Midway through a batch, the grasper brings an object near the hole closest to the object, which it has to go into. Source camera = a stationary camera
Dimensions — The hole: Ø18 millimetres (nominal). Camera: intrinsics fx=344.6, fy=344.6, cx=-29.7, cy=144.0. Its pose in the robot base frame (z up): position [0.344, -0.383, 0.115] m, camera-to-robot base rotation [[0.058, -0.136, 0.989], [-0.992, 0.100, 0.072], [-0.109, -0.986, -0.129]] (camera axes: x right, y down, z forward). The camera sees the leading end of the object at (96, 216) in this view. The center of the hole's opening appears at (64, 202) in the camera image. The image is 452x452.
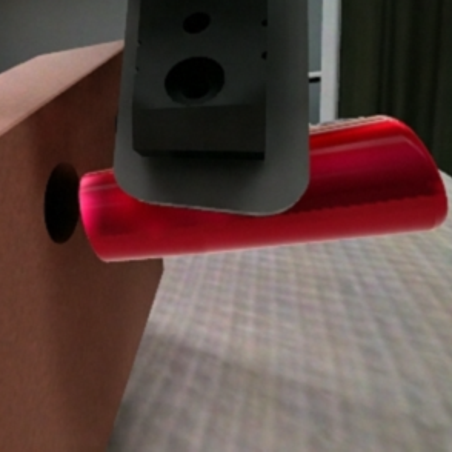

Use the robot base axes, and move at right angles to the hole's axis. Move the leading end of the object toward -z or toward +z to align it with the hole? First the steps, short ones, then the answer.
Move toward the bottom of the picture ≈ -2.0 mm, along [-0.28, 0.21, -0.94]
Move away from the viewer ≈ 3.2 mm, along [0.75, -0.56, -0.35]
z: -2.0 × -0.94 + 3.2 × -0.35 = 0.8 mm
So: +z
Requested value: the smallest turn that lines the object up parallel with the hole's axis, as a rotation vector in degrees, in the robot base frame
[11, -9, -8]
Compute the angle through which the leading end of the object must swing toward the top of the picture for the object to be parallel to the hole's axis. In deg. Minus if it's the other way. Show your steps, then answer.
Leading end at (96, 216)
30 mm back along its center line: (298, 186)
If it were straight, that would be at (311, 245)
The difference has a component of 58.9 px toward the top of the picture
At about 7.05 px/mm, that's 58.9 / 7.05 = 8.4 mm
Its tail end leans asin(8.4 / 30) = 16° that way, so its leading end points toward the bottom of the picture
So: 16
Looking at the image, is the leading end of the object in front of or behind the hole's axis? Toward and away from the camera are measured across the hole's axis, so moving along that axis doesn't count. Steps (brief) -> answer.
Leading end at (96, 216), hole at (64, 202)
Gap along the axis ≈ 8.6 mm
Pushed straight in, it lands at (56, 210)
Its miss has a component of 6.7 px toward the viewer
Scale that way ≈ 2.09 px/mm
Offset = 6.7 / 2.09 = 3.2 mm
So: In front
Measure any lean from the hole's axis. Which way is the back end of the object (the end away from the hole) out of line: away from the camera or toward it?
Away from the camera
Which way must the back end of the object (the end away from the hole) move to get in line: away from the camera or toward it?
Toward it
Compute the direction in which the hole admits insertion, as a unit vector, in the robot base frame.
[0.60, 0.80, 0.00]
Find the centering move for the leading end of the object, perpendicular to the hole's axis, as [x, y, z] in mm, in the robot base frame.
[3.0, -2.2, 0.7]
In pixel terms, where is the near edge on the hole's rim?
(44, 199)
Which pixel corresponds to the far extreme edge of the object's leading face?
(109, 217)
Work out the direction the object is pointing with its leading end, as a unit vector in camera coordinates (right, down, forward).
[-0.79, 0.26, 0.56]
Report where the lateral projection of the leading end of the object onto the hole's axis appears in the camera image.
(103, 206)
